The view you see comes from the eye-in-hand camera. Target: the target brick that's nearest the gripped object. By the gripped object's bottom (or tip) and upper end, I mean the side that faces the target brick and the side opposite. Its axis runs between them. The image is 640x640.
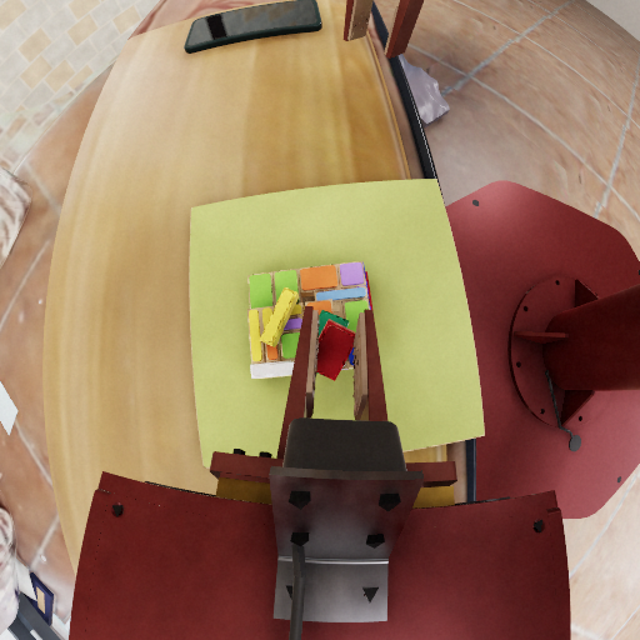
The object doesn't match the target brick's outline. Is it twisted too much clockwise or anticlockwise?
clockwise
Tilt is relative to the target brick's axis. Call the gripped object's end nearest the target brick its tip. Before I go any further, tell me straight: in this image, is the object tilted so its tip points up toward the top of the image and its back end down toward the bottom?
Yes
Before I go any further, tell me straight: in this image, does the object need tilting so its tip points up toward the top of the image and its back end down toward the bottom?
No
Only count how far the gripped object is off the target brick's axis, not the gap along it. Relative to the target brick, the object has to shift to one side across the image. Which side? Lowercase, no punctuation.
left
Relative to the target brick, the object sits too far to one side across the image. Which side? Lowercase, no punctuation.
right
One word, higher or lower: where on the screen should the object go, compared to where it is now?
higher
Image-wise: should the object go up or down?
Up
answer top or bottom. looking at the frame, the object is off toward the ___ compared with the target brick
bottom
